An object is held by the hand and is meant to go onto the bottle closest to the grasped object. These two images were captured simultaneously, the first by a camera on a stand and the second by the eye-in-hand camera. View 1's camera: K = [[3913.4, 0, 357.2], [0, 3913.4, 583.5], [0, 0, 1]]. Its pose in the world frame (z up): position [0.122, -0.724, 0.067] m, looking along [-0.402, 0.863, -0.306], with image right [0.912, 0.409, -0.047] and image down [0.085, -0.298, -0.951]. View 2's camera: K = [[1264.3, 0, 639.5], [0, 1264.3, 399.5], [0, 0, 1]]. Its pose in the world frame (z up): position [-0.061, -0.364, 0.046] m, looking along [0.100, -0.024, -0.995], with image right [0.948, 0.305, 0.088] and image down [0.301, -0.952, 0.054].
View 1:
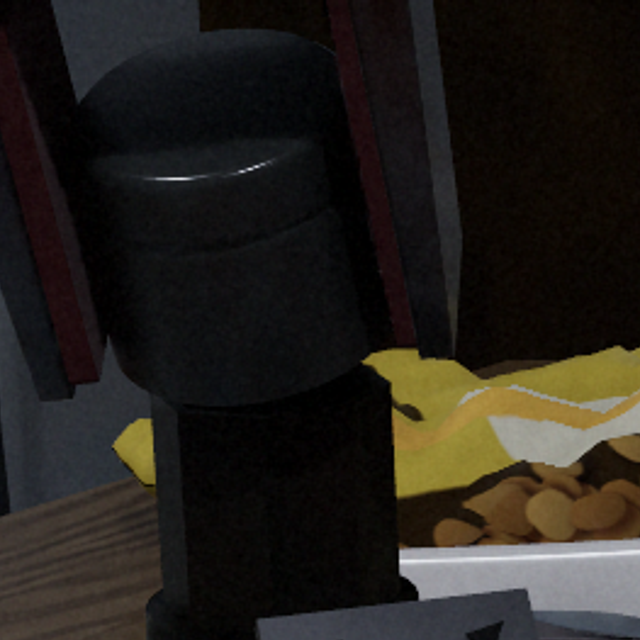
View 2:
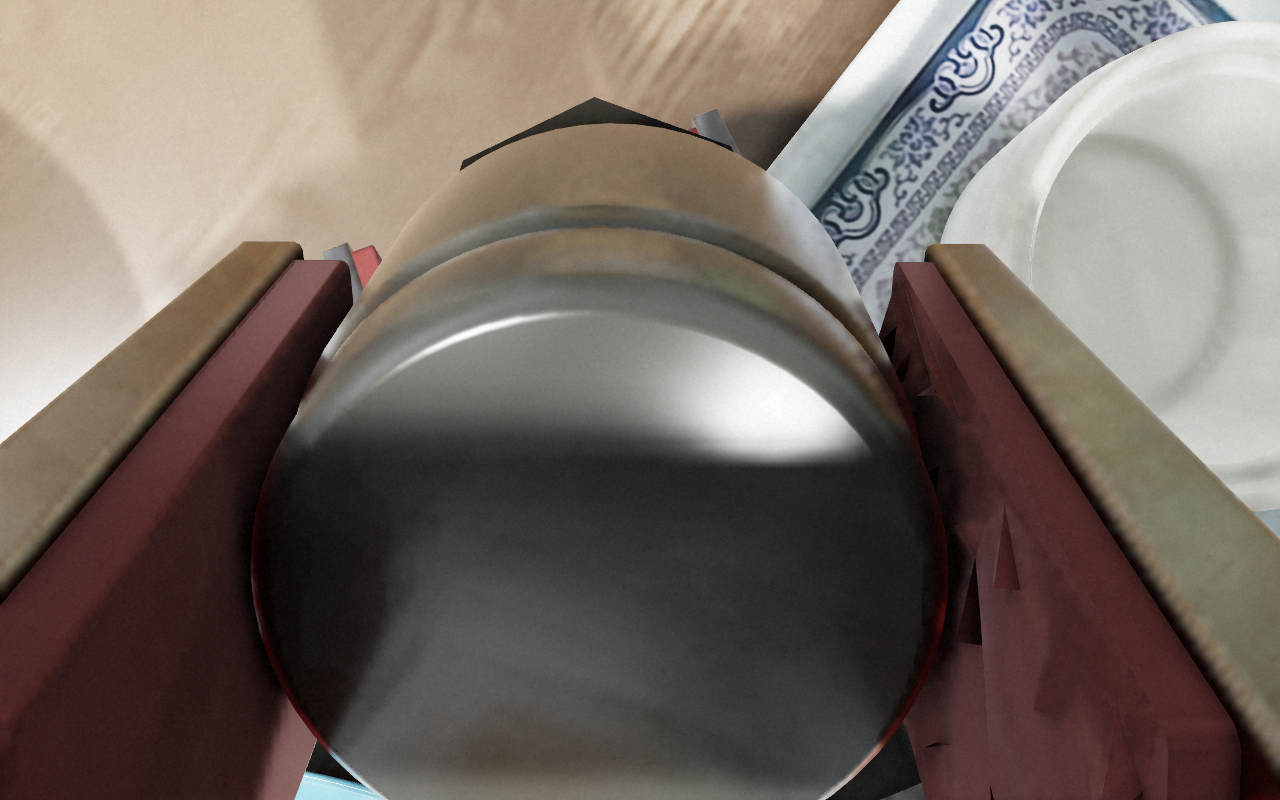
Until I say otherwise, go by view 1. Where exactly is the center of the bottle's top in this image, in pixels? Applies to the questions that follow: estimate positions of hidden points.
(270, 385)
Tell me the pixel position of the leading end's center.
(257, 317)
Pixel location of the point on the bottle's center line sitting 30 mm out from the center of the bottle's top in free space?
(254, 109)
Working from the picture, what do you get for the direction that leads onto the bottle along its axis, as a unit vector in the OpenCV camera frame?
[0.05, 0.95, 0.31]
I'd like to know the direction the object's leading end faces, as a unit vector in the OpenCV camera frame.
[0.17, 0.78, 0.61]
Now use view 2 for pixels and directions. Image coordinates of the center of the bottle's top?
(607, 286)
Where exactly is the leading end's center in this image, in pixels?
(615, 375)
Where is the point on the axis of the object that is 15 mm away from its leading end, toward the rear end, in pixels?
(607, 488)
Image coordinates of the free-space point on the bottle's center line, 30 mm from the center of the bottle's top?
(648, 263)
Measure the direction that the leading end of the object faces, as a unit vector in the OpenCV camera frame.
[0.01, -0.40, 0.92]
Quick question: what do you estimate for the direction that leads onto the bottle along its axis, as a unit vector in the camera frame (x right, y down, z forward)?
[-0.09, -0.05, 0.99]
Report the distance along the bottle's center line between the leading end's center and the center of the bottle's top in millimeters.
8.9 mm
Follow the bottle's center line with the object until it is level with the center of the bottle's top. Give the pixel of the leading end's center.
(606, 371)
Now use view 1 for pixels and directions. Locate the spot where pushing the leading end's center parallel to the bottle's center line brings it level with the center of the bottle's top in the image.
(262, 400)
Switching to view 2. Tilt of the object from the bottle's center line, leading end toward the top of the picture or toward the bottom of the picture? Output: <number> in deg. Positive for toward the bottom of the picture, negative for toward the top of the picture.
-21
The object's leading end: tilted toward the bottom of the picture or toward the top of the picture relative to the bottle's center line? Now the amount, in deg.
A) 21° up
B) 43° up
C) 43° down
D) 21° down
A
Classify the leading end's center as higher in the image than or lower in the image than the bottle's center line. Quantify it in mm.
5.8 mm lower
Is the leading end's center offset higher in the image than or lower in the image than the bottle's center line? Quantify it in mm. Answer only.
5.8 mm lower
